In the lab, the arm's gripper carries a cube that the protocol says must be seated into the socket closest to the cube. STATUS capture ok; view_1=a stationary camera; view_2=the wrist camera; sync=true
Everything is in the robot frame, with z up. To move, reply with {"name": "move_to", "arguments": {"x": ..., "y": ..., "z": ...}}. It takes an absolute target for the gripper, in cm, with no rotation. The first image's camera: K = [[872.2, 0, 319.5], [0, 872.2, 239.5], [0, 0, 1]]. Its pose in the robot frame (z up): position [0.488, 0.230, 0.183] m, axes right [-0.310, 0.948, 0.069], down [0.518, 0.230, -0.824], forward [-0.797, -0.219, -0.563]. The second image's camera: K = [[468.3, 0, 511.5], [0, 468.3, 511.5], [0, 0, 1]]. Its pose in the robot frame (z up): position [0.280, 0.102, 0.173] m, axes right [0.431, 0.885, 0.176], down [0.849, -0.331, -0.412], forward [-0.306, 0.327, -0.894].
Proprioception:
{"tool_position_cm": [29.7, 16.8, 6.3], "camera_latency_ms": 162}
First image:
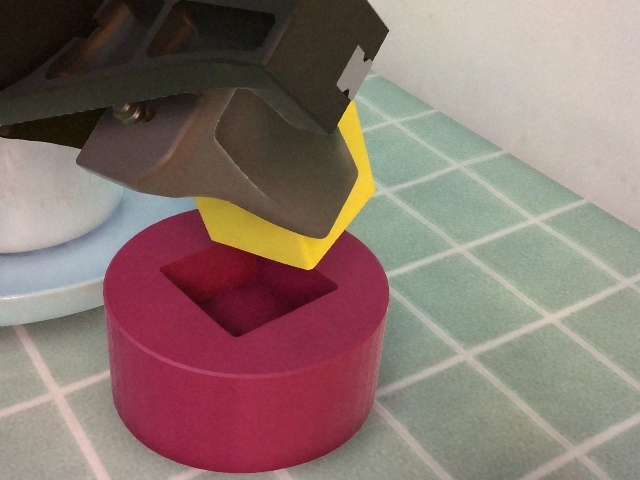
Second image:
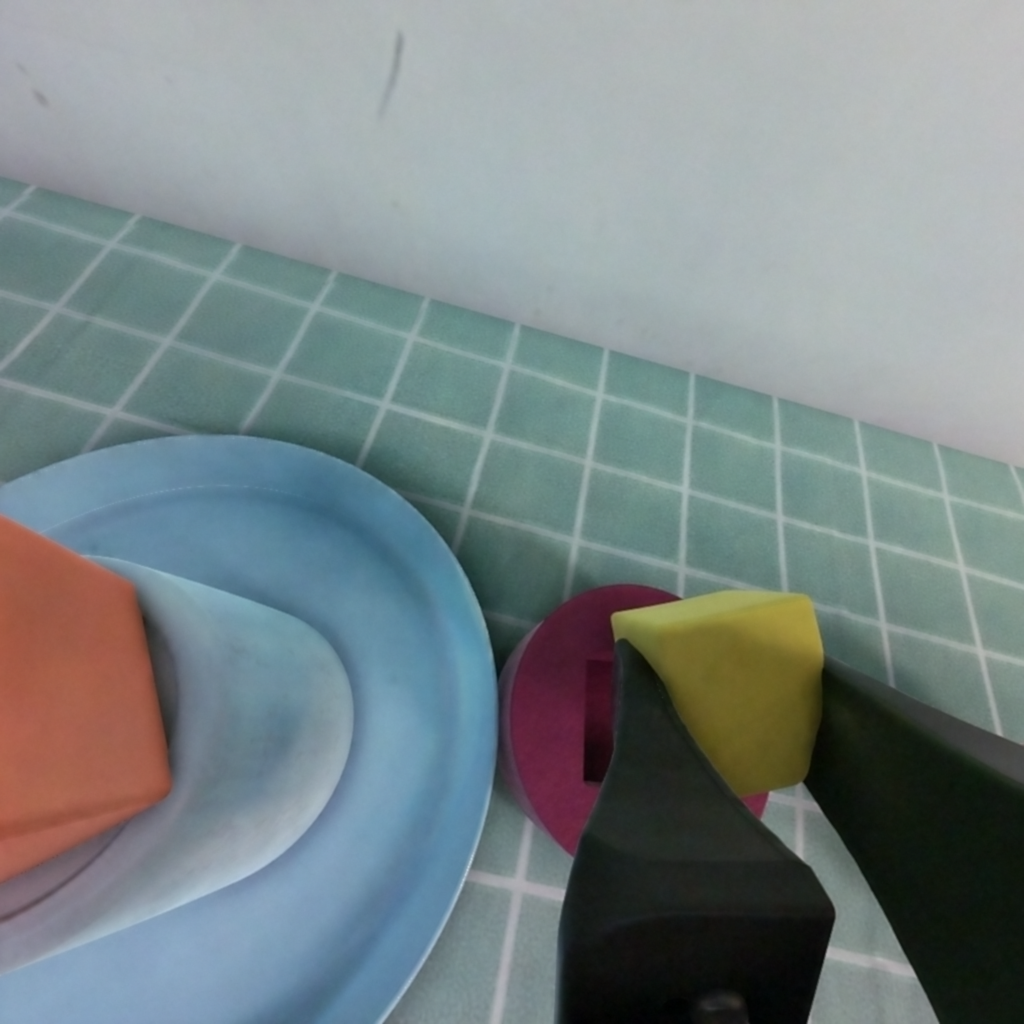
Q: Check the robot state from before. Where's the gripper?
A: [29.7, 16.8, 6.3]
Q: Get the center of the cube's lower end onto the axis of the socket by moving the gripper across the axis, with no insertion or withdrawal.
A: {"name": "move_to", "arguments": {"x": 30.7, "y": 15.9, "z": 6.3}}
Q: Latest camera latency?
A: 162 ms
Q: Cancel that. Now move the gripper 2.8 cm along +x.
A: {"name": "move_to", "arguments": {"x": 32.5, "y": 16.8, "z": 6.3}}
